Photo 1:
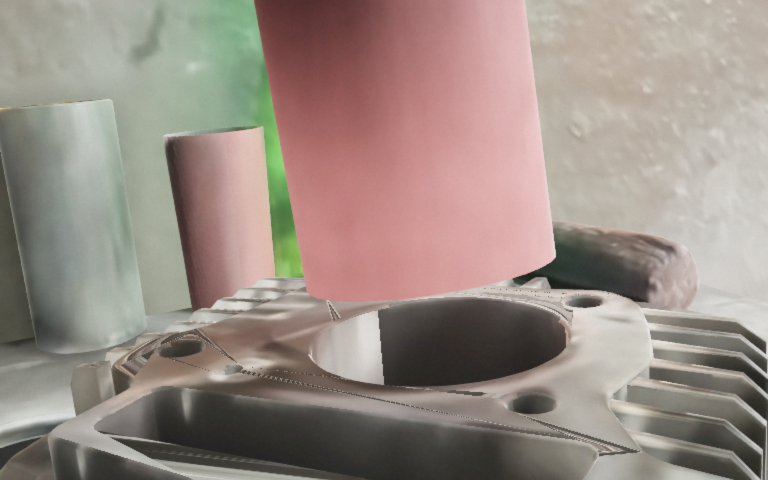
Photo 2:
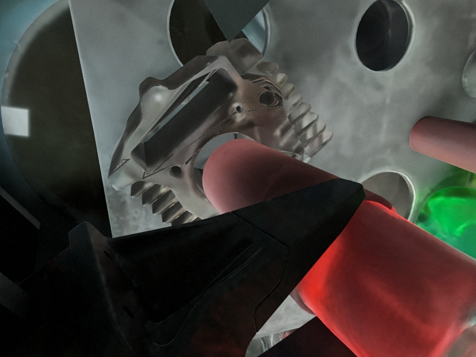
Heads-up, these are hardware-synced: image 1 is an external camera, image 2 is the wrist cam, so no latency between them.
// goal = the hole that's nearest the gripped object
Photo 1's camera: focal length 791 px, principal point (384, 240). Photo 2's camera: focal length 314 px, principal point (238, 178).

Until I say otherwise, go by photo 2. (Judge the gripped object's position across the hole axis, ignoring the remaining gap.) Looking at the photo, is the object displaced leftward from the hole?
No
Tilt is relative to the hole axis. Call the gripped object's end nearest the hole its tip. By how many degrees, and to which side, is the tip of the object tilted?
6° to the left
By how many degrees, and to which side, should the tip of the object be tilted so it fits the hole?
6° to the right
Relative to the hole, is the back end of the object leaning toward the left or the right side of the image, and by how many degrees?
Toward the right side, 6 degrees
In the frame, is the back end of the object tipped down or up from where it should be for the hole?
up
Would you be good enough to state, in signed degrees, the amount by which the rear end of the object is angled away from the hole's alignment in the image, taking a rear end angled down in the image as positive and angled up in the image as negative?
-2°
